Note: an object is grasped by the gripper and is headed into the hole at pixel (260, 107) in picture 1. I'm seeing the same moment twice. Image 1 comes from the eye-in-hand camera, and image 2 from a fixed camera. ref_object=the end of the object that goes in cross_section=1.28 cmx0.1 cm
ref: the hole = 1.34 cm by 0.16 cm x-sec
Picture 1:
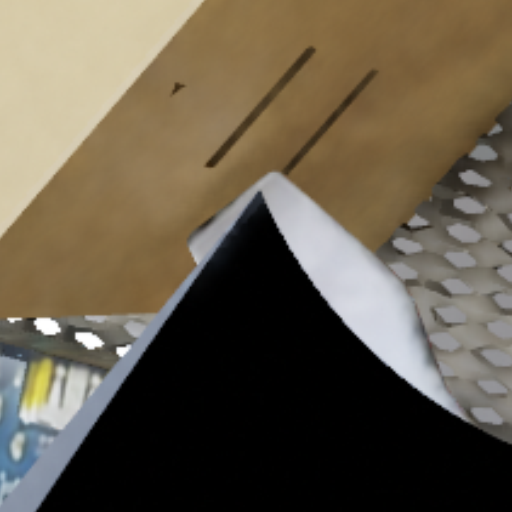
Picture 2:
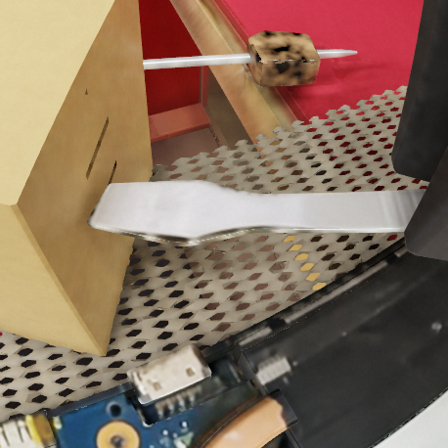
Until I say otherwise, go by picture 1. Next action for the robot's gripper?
Swing the object's tail end 7.5 degrees away from the camera, pivoting on its leading end. Twist it 11.8 degrees counterclockwise, as seen from its tail end. Move the object 7.2 mm right and 6.7 mm towards the camera. Then slide it straight in.
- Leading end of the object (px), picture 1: (225, 201)
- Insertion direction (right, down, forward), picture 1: [-0.66, -0.64, 0.40]
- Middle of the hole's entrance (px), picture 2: (97, 146)
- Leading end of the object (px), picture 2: (94, 204)
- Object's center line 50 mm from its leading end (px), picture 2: (405, 209)
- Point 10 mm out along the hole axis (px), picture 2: (155, 154)
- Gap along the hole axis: 1.3 mm
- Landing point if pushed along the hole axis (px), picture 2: (86, 203)
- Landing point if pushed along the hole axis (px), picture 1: (216, 190)
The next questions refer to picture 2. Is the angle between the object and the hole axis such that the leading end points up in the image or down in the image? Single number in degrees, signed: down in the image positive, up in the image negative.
5.7
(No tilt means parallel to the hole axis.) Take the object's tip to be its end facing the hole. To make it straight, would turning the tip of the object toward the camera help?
Yes
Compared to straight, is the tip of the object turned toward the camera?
No
